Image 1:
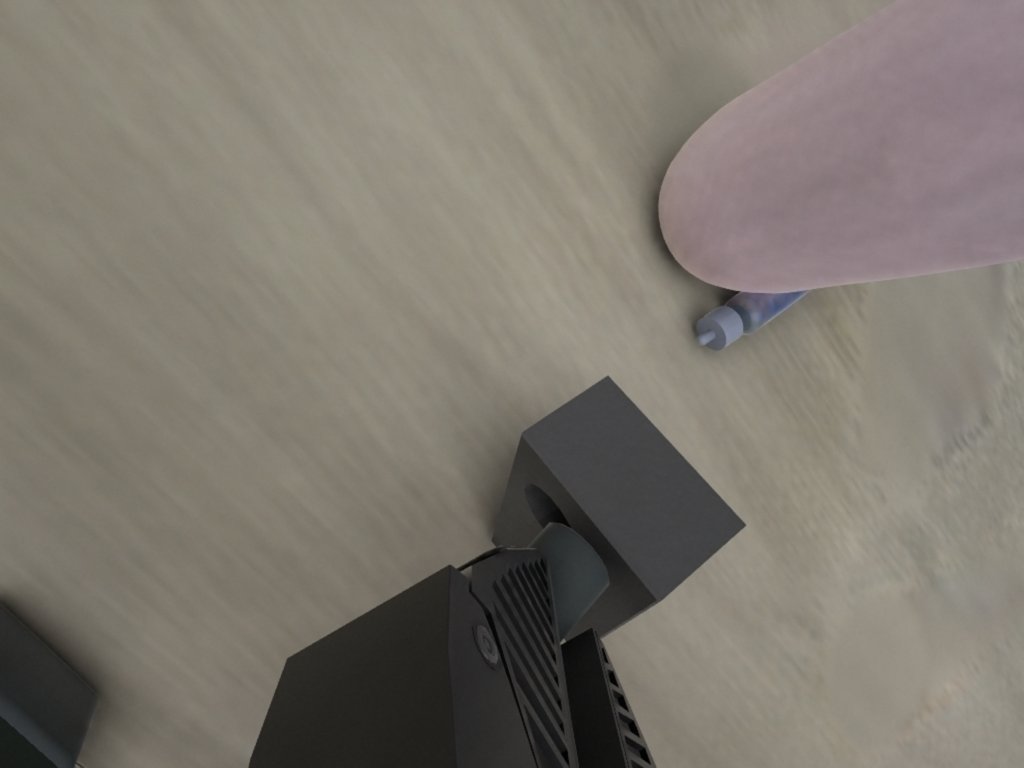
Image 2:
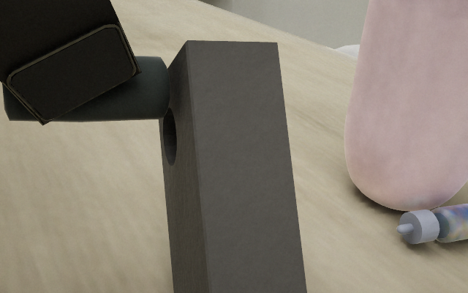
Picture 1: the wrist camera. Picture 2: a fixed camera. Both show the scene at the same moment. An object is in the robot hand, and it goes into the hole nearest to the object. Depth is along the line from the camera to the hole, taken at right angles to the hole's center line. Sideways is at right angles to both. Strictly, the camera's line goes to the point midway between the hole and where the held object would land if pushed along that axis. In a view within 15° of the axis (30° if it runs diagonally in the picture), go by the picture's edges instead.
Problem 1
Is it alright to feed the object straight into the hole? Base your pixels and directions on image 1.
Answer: Not yet. Tilt the object's back end 6° up in the image, pivoting on its leading end. Move the object 10.3 mm up in the image and 14.1 mm away from the camera. Then slide it straight in.
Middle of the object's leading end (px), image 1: (580, 551)
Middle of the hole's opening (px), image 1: (549, 517)
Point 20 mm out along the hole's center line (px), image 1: (483, 566)
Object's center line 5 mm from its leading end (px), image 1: (564, 567)
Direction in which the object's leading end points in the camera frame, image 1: [0.72, -0.58, 0.39]
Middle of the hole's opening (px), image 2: (169, 136)
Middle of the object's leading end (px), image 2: (161, 87)
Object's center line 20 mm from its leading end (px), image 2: (91, 88)
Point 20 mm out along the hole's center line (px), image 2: (104, 139)
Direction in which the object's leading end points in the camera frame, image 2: [0.89, -0.08, 0.46]
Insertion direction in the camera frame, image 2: [0.93, -0.06, 0.35]
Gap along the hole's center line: 3.6 mm
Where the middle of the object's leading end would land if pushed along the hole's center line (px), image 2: (173, 87)
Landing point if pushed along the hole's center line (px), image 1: (592, 542)
